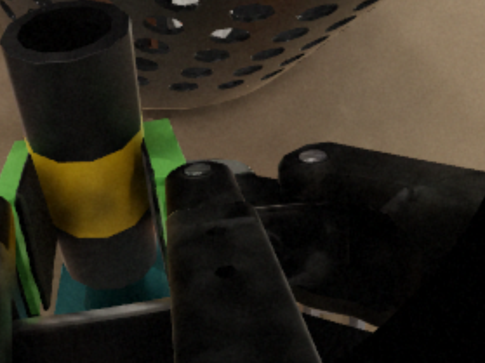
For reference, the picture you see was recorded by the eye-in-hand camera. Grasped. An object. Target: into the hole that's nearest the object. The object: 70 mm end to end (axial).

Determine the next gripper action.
Shift the object 3.1 mm right and 3.0 mm toward the camera. Then guide it straight in.
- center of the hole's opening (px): (128, 296)
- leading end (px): (110, 251)
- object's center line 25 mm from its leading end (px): (96, 189)
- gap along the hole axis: 19.3 mm
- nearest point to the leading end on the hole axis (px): (122, 258)
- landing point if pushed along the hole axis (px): (117, 290)
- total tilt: 2 degrees
